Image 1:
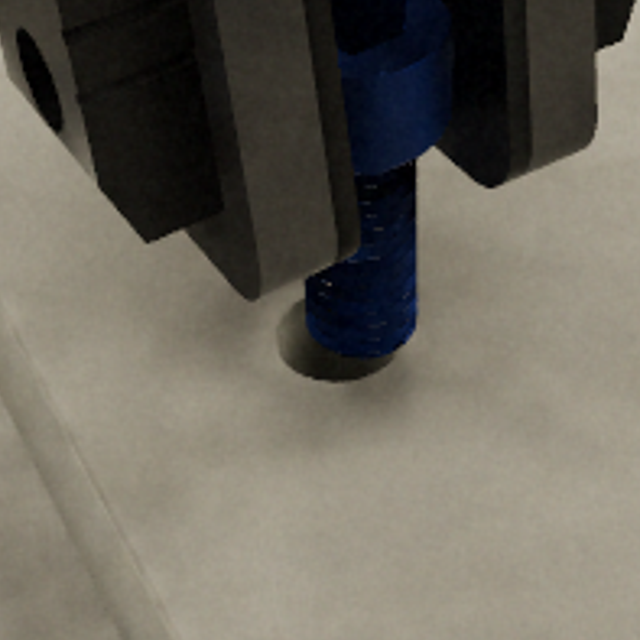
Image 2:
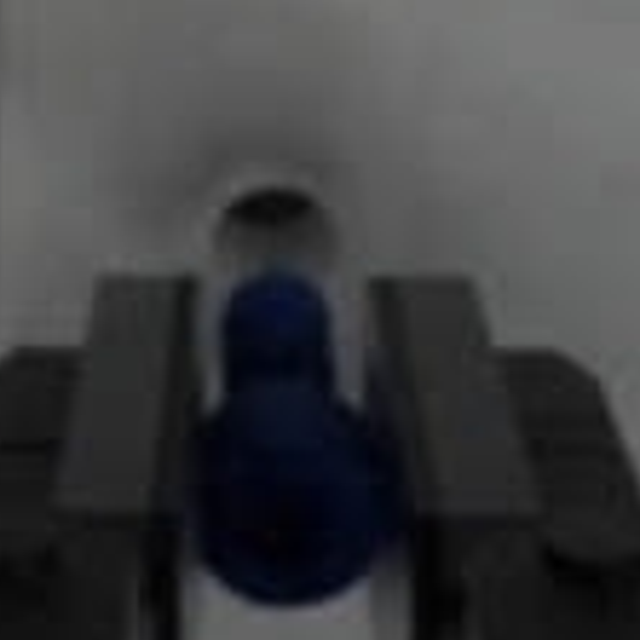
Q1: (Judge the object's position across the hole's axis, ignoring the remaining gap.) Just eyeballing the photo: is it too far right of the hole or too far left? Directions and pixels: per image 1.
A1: It's too far right.

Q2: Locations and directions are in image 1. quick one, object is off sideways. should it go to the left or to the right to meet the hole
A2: to the left

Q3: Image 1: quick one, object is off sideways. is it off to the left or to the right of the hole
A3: to the right

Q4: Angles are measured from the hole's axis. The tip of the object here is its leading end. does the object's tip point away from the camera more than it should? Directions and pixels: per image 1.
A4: yes

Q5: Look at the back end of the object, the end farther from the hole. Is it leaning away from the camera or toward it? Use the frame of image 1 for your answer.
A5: Toward it

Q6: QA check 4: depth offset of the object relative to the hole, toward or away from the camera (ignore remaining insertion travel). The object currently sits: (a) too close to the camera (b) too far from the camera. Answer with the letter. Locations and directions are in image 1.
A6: a

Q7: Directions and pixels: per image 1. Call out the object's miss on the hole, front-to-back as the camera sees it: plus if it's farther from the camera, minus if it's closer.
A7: -3.3 mm

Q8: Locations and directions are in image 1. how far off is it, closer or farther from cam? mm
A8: closer, 3.3 mm
